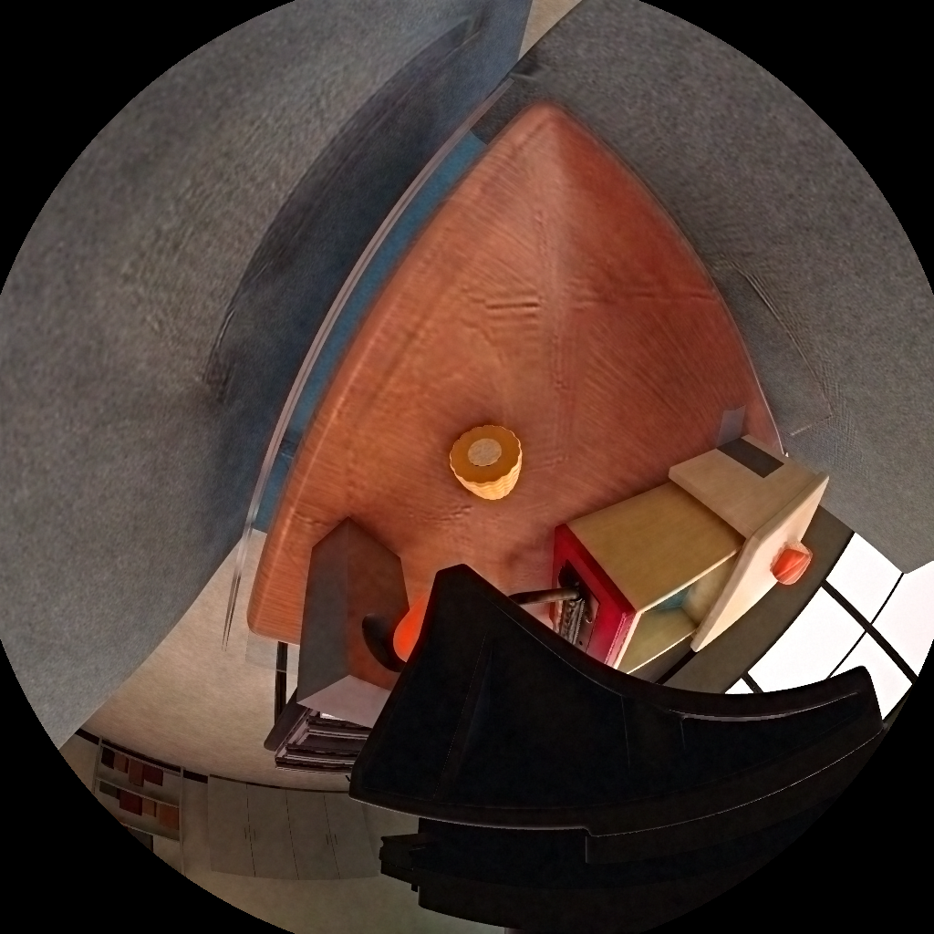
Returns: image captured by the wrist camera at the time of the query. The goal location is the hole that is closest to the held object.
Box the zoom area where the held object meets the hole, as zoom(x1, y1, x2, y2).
zoom(340, 560, 490, 710)
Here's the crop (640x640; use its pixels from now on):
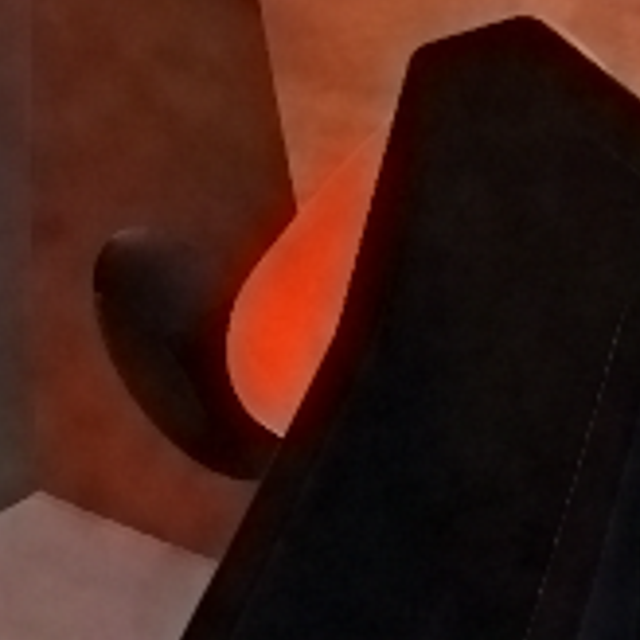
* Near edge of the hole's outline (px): (128, 392)

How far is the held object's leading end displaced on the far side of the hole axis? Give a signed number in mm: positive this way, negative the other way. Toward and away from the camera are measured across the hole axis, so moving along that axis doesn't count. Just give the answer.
-0.4
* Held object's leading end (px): (249, 391)
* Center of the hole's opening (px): (201, 352)
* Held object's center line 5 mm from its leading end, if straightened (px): (287, 369)
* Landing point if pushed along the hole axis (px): (233, 401)
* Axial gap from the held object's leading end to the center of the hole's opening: 2.2 mm
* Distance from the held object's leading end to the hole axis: 5.7 mm
